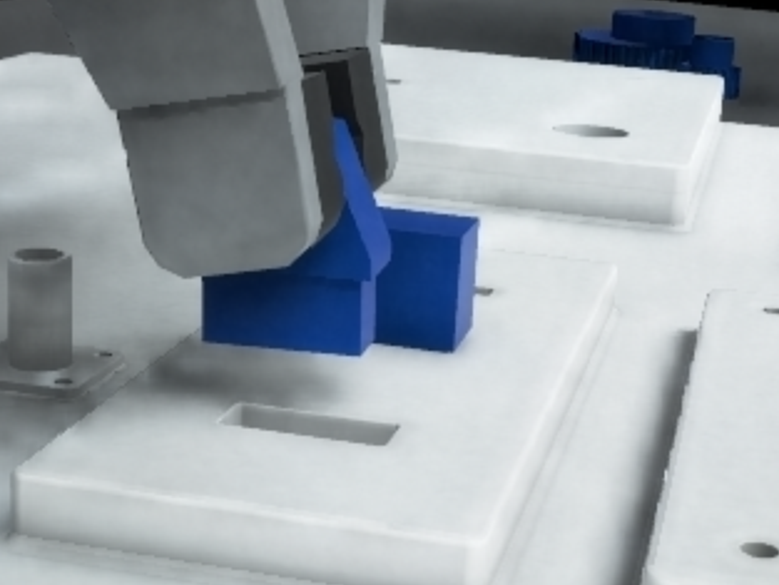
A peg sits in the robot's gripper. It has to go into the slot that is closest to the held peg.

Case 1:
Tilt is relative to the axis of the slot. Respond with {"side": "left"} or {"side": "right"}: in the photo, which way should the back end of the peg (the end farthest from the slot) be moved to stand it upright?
{"side": "right"}

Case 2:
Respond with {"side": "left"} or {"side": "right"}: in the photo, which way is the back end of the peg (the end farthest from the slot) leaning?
{"side": "left"}

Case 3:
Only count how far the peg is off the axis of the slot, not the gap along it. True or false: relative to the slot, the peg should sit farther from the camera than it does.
False

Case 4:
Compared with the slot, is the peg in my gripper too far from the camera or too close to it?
It's too far from the camera.

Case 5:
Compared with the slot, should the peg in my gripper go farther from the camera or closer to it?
It should go closer to the camera.

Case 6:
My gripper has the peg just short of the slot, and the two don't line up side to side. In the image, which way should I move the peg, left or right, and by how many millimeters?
Right, 2.7 mm

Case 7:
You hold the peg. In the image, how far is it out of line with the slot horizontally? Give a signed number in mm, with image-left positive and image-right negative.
+2.7 mm

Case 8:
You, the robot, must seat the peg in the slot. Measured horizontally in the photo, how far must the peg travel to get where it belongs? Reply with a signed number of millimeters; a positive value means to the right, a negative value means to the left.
+2.7 mm
